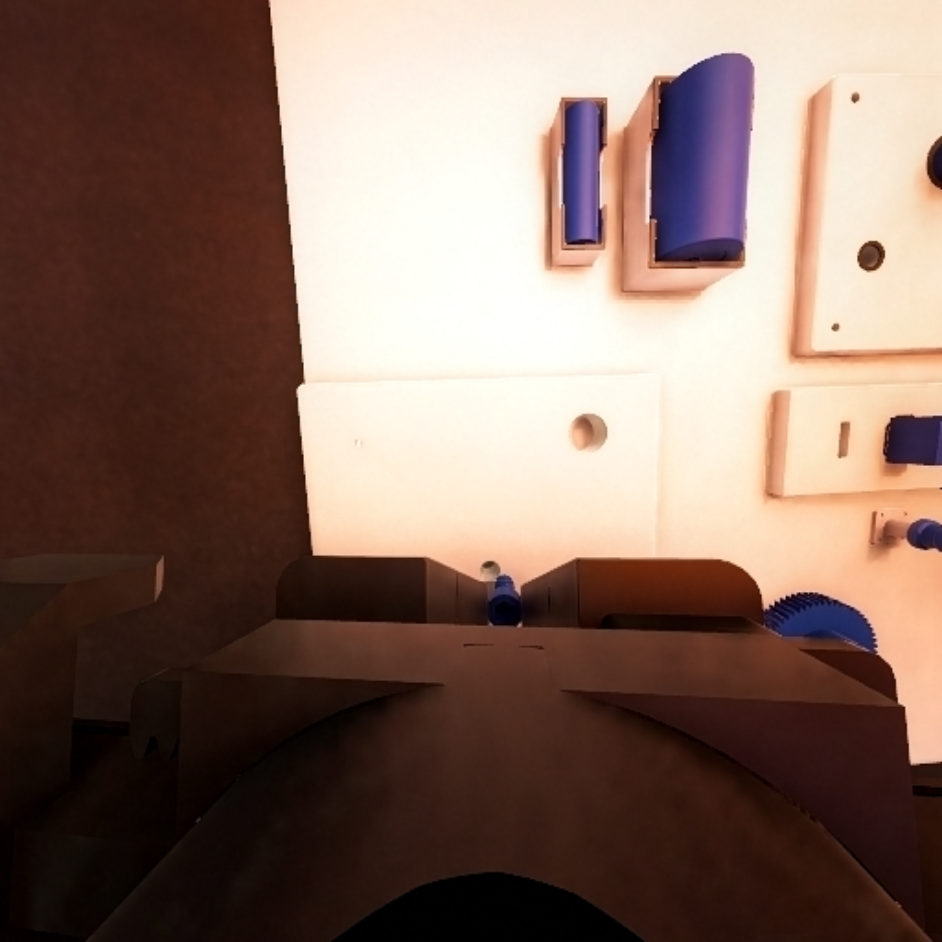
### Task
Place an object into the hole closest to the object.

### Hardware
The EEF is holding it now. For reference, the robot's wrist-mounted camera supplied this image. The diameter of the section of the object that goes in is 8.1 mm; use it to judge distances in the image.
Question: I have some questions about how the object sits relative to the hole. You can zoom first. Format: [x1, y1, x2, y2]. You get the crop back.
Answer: [410, 460, 600, 650]
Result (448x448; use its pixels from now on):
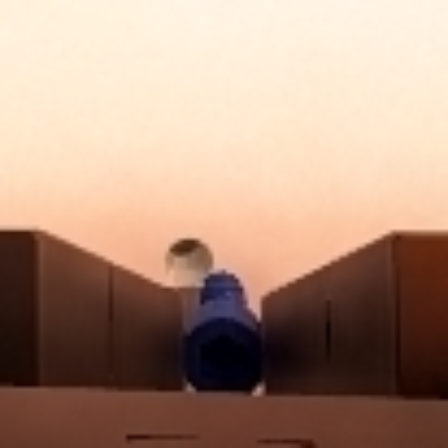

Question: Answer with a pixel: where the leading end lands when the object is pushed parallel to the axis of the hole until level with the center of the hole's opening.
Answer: [219, 284]

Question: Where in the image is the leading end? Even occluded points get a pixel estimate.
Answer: [222, 293]

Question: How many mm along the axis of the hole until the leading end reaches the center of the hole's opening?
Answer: 4 mm

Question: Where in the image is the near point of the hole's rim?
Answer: [181, 240]

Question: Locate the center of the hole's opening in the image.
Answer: [188, 262]

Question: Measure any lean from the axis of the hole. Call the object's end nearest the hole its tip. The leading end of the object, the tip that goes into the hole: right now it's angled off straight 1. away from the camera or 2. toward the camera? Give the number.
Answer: 1

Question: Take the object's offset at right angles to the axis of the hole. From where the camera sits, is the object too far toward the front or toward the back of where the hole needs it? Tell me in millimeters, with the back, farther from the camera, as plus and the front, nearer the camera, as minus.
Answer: +6 mm

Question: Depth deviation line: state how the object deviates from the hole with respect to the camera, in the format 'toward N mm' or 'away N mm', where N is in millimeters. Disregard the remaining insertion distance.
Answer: away 6 mm

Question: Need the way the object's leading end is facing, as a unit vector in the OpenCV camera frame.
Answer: [0.10, 0.00, 1.00]

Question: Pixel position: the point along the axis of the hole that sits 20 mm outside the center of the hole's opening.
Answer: [202, 314]

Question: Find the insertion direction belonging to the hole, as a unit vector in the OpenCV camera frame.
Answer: [-0.06, -0.11, 0.99]

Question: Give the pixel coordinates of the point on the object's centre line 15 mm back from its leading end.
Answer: [223, 324]

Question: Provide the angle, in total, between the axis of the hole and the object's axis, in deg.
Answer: 11 degrees
